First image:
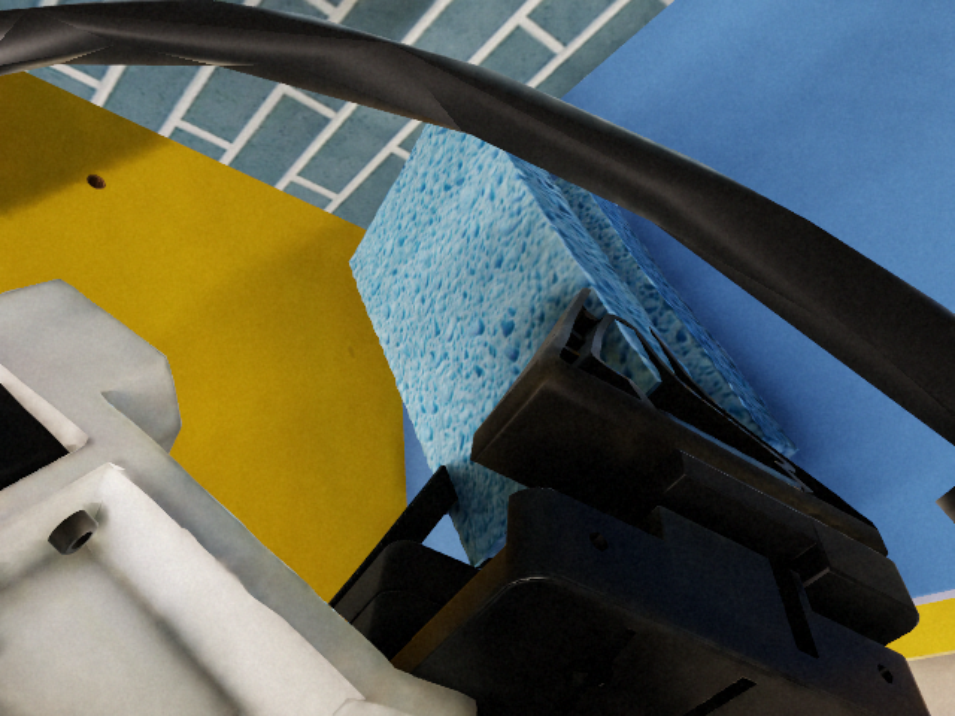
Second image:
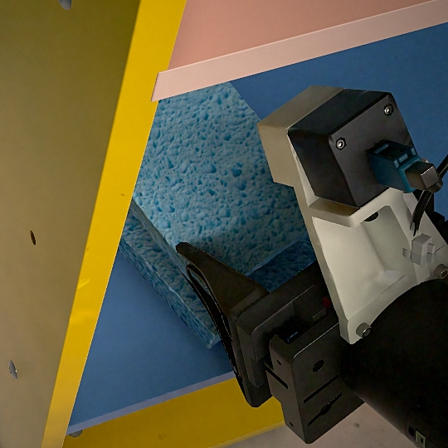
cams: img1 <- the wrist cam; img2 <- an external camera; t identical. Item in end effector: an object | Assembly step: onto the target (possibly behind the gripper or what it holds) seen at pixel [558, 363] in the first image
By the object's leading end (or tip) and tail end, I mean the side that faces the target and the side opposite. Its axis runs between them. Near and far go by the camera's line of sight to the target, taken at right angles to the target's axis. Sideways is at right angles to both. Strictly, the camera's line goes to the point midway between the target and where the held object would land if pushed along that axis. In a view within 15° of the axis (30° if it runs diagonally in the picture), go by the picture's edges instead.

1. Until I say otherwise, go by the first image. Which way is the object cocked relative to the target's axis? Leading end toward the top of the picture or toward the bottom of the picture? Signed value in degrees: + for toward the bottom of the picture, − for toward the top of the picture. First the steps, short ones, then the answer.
Leading end at (500,313)
10 mm back along its center line: (472,308)
If it were straight, that would be at (474,301)
The difference has a component of 6.6 px toward the bottom of the picture
At about 3.61 px/mm, that's 6.6 / 3.61 = 1.8 mm
Its tail end leans asin(1.8 / 10) = 10° that way, so its leading end points toward the top of the picture
So: -10

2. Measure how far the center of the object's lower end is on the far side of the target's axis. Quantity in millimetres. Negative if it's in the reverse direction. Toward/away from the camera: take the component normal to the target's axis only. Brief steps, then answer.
The first image: leading end at (500,313), target at (558,363)
The second image: leading end at (189,166), target at (188,206)
Let g be the gap along the axis, d the offset away from the first image's camera, and s the offset downward in the first image
s ≈ -7.1 mm
In the first image it looks 20.6 mm out along the axis: 0.72 g + 0.7 d + 0.02 s = 20.6
In the second image it looks -6.2 mm across the axis (right is positive): -1.0 d - 0.02 s = -6.2
Solving: g = 22.6 mm, d = 6.3 mm
So: 6.3
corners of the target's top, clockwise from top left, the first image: (567,159), (769,436), (546,614), (432,319)
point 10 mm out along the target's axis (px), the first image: (535,354)
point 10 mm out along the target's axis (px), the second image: (192,196)
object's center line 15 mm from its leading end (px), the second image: (194,154)
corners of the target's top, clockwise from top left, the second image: (53,163), (165,91), (328,251), (214,338)
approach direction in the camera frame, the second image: [-0.05, 0.49, 0.87]
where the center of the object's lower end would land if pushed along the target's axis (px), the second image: (181,191)
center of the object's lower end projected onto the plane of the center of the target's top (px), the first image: (553,336)

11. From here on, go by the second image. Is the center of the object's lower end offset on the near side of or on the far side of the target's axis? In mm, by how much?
far side, 7.3 mm

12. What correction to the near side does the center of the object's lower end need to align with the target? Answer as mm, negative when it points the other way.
7.3

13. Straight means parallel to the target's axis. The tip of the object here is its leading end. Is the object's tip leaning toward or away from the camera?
It's leaning away from the camera.

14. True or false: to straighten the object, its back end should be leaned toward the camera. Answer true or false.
false
